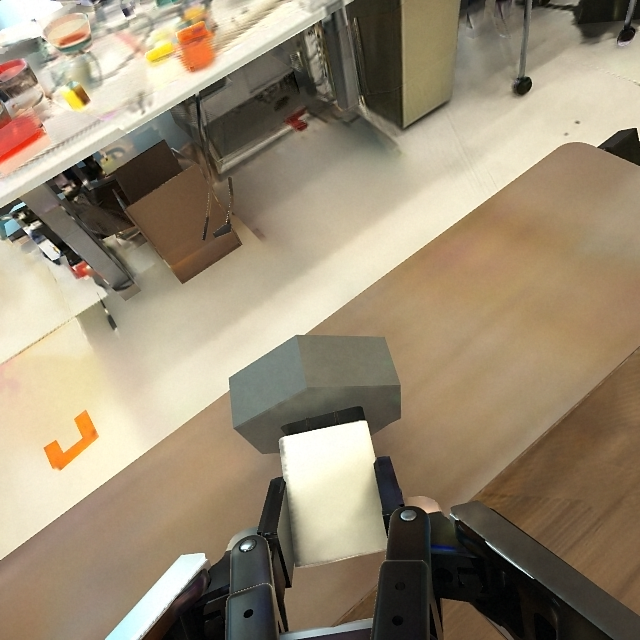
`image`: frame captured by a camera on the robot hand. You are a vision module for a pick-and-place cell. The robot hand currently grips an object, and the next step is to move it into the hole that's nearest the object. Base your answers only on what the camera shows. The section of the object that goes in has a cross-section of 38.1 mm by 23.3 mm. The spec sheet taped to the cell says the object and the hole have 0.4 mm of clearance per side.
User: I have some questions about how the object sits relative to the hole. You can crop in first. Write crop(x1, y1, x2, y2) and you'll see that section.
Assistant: crop(170, 300, 490, 620)
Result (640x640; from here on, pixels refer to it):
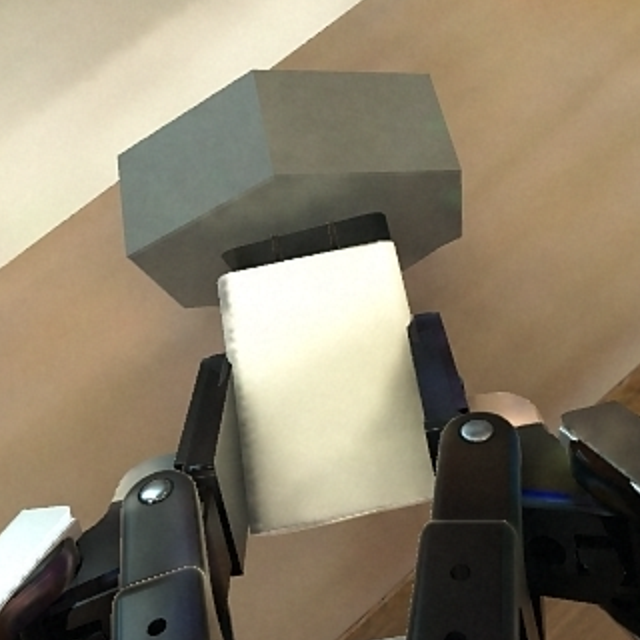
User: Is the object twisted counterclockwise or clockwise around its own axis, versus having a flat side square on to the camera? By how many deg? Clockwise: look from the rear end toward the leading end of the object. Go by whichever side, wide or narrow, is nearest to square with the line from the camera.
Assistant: Counterclockwise, 4°
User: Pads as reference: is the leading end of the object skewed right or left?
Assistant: Left
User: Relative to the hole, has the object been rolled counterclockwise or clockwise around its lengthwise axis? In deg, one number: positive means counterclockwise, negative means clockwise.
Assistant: -2
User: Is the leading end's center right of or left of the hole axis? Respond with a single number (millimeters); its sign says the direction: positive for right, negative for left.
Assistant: -1
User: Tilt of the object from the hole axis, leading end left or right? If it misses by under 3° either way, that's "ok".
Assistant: ok
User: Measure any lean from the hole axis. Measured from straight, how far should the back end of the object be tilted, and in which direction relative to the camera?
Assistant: 3°, toward the camera
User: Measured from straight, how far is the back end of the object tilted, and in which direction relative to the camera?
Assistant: 3°, away from the camera
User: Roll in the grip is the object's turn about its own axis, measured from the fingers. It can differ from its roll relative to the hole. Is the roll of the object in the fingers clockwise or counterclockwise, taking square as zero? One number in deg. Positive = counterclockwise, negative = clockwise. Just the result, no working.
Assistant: -2
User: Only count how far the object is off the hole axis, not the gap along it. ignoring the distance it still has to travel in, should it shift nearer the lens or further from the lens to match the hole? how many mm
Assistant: further from the lens, 12 mm
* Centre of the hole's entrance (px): [309, 247]
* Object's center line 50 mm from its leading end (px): [349, 477]
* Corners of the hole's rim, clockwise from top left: [217, 252], [384, 209], [392, 243], [241, 282]
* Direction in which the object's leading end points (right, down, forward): [-0.18, -0.84, 0.51]
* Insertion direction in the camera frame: [-0.20, -0.82, 0.54]
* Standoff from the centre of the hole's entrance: 0 mm
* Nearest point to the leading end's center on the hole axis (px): [309, 249]
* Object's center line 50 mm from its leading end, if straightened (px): [355, 475]
